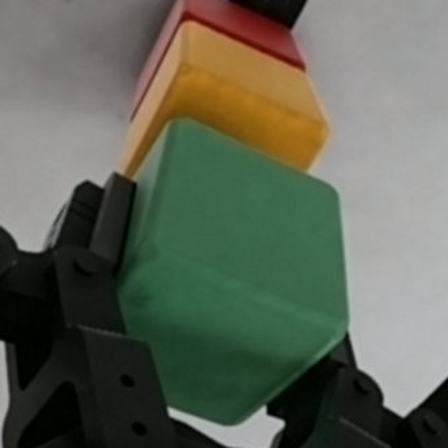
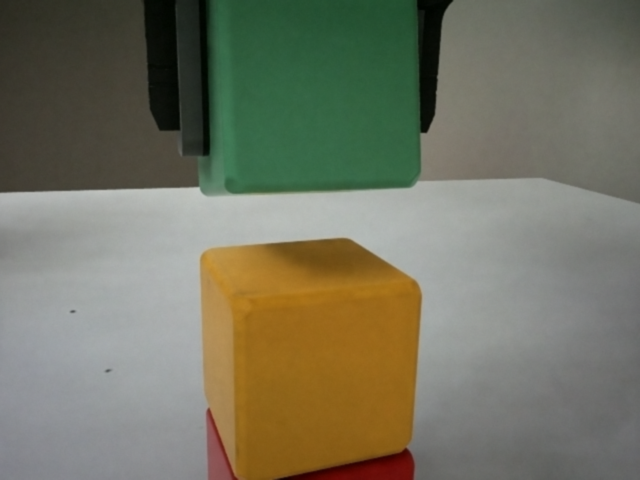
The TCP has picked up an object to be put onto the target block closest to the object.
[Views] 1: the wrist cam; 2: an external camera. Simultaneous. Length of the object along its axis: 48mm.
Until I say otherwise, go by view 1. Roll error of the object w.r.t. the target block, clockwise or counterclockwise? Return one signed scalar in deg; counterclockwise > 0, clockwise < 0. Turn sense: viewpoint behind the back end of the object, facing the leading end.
-2

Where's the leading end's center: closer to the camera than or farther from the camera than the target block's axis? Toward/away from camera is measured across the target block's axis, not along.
Farther

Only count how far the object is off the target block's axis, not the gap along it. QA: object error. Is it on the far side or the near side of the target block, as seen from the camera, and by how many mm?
Far side, 2.9 mm

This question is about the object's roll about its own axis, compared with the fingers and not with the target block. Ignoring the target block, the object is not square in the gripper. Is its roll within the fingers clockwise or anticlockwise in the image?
Anticlockwise

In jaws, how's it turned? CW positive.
-2°

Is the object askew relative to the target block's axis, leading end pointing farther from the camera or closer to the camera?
Closer

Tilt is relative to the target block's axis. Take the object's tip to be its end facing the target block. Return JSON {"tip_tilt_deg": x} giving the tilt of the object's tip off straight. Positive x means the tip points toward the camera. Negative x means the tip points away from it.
{"tip_tilt_deg": 10}

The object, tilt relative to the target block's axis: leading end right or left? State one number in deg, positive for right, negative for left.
6
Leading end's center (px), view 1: (215, 210)
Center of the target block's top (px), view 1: (221, 168)
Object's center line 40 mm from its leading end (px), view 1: (199, 327)
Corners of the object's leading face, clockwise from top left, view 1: (175, 108), (341, 185), (247, 293), (98, 229)
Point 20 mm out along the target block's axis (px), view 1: (223, 204)
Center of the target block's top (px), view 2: (303, 263)
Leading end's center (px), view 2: (301, 192)
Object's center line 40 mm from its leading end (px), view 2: (295, 38)
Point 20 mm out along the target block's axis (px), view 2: (304, 188)
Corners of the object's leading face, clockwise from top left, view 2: (199, 197), (228, 194), (424, 187), (351, 191)
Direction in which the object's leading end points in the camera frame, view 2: [0.04, 1.00, 0.07]
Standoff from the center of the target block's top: 18.3 mm
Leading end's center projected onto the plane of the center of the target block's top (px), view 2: (300, 259)
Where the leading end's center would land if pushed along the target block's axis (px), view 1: (214, 177)
